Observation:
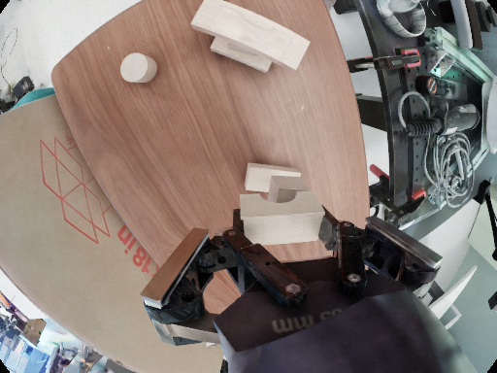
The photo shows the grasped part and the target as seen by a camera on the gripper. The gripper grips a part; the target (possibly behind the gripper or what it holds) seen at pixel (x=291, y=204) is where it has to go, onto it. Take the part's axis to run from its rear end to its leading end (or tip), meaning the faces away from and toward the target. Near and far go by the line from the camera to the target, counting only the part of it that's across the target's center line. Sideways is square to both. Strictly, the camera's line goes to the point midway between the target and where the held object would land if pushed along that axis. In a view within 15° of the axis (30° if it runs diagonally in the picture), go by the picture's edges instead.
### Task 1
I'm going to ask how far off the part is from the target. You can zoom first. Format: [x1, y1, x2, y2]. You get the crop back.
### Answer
[230, 140, 350, 260]
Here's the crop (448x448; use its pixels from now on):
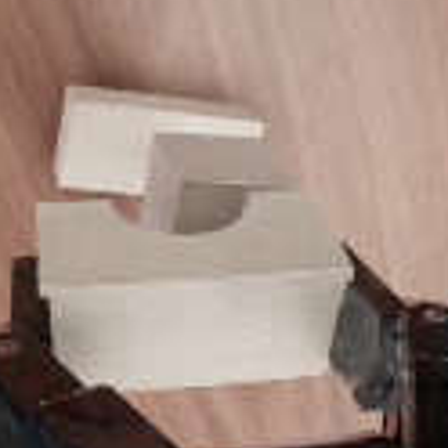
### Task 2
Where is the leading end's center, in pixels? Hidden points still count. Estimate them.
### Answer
(173, 250)
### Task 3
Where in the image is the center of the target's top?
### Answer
(229, 240)
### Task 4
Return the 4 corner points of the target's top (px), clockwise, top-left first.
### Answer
(178, 180), (300, 184), (273, 293), (159, 295)
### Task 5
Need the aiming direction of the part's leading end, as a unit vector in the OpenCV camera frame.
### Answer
[-0.06, -0.51, 0.86]
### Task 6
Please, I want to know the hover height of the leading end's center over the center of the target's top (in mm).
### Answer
3.5 mm
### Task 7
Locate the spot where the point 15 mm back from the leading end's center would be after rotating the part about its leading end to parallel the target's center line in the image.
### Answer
(189, 287)
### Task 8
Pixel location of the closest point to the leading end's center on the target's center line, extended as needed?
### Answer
(233, 248)
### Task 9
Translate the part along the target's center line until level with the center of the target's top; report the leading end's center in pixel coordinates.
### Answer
(170, 242)
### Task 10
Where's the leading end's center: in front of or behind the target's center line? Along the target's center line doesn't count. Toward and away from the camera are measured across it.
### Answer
in front
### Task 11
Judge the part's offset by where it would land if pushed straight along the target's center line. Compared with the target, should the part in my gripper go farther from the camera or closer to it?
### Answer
It should go farther from the camera.
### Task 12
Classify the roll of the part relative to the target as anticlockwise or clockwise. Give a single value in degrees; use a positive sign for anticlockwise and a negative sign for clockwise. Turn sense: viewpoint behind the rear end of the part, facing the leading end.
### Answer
6
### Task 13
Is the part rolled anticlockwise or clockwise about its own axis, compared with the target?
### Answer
anticlockwise
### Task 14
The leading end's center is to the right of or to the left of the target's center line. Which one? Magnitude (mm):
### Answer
left, 12.4 mm
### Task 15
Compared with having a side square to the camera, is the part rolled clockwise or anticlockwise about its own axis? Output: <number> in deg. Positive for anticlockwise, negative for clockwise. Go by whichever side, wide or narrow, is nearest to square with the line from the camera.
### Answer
-17
